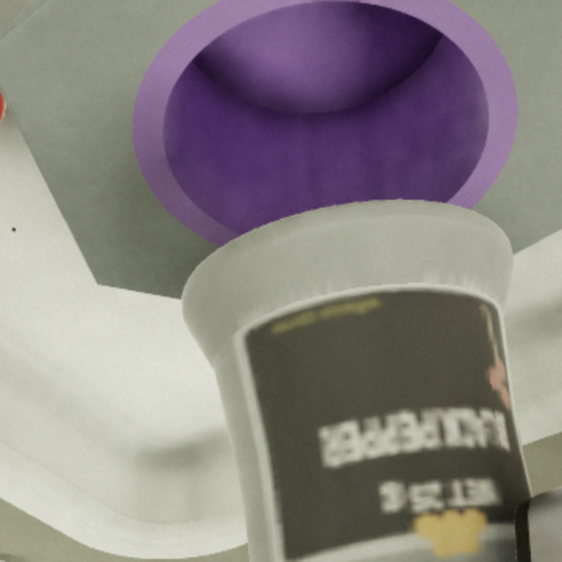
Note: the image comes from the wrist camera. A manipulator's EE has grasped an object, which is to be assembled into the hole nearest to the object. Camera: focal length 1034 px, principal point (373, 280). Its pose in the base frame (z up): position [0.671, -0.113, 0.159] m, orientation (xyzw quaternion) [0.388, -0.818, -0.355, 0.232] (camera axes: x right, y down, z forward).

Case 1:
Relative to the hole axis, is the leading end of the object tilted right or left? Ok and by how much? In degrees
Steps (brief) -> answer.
Leading end at (347, 279)
30 mm back along its center line: (387, 499)
If it were straight, that would be at (370, 476)
The difference has a component of 15.1 px right
At about 8.4 px/mm, that's 15.1 / 8.4 = 1.8 mm
Its rear end leans asin(1.8 / 30) = 3° that way, so its leading end points left
Final answer: Left, 3°
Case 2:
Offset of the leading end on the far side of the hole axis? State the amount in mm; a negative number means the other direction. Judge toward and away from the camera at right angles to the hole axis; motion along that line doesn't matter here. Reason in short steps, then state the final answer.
Leading end at (347, 279), hole at (328, 139)
Gap along the axis ≈ 20.3 mm
Pushed straight in, it lands at (335, 174)
Its miss has a component of 35.1 px away from the camera
Scale that way ≈ 5.1 px/mm
Offset = 35.1 / 5.1 = 6.9 mm
Final answer: +6.9
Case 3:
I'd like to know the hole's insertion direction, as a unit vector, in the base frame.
[0.00, 0.00, -1.00]
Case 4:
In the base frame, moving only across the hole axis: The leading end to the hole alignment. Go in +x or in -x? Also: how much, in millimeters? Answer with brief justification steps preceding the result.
Move right ≈ -0.4 mm, along [-0.55, -0.83, 0.00]
Move away from the camera ≈ -6.9 mm, along [-0.83, 0.55, 0.00]
x: -0.4 × -0.55 + -6.9 × -0.83 = 5.9 mm
Final answer: +x, 5.9 mm
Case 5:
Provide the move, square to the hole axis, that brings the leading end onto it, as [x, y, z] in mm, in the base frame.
[6.0, -3.4, 0.0]
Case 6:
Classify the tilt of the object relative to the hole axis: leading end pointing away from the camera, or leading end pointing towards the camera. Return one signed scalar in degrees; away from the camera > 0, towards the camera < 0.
-16
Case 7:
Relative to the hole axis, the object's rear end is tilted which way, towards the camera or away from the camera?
Away
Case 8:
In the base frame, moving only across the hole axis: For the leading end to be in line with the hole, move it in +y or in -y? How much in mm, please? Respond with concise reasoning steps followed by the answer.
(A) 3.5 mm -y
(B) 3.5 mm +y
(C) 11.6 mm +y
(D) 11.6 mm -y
Move right ≈ -0.4 mm, along [-0.55, -0.83, 0.00]
Move away from the camera ≈ -6.9 mm, along [-0.83, 0.55, 0.00]
y: -0.4 × -0.83 + -6.9 × 0.55 = -3.5 mm
Final answer: A
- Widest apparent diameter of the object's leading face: 334 px
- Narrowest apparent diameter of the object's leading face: 137 px
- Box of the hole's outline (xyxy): [162, 1, 488, 248]
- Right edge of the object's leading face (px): (508, 251)
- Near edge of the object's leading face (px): (342, 200)
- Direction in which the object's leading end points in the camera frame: [-0.17, -0.90, 0.40]
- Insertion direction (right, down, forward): [-0.10, -0.76, 0.64]
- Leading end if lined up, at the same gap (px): (340, 245)
